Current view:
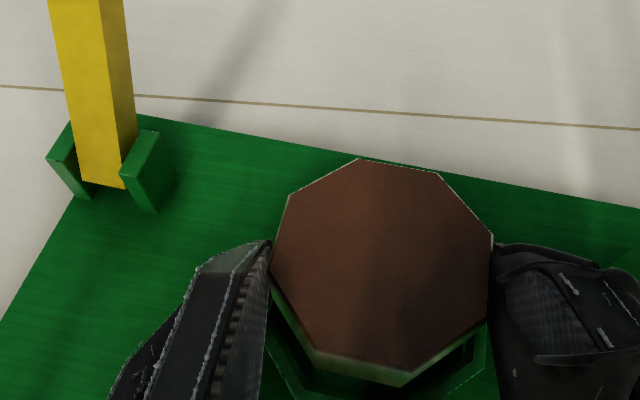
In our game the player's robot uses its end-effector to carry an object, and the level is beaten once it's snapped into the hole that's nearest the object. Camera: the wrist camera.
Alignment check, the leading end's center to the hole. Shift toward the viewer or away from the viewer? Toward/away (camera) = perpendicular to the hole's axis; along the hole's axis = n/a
Toward
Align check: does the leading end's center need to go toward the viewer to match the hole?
Yes
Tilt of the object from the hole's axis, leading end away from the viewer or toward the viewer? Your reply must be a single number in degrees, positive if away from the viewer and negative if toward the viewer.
1
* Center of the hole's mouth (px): [371, 293]
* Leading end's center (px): [373, 282]
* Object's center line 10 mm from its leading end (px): [378, 266]
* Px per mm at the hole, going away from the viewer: 4.0
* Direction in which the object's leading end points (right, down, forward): [0.00, 0.50, 0.87]
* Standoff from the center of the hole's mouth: 1.7 mm
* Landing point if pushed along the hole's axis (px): [373, 284]
